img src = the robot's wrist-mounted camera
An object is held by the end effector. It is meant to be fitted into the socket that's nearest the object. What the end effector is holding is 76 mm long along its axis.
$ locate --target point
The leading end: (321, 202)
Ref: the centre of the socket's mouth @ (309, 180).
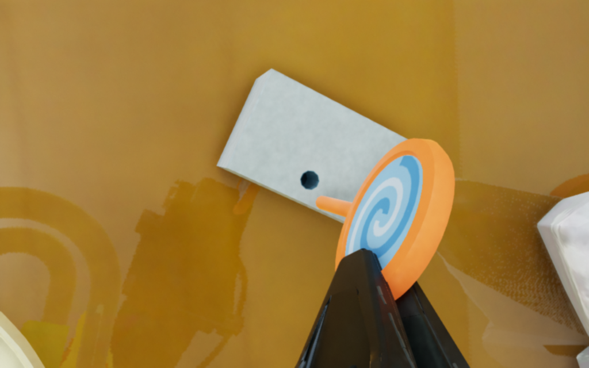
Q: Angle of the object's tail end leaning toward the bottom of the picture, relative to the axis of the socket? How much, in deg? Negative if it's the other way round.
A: -0.5
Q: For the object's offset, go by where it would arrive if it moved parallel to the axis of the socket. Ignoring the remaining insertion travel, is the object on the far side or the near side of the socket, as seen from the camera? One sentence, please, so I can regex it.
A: It is on the far side.
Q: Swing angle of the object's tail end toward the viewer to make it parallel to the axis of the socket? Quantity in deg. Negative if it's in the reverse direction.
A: -0.4
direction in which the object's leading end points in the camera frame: [-0.25, -0.05, 0.97]
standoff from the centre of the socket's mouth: 9.8 mm
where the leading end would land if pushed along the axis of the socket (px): (312, 199)
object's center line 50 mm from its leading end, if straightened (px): (382, 221)
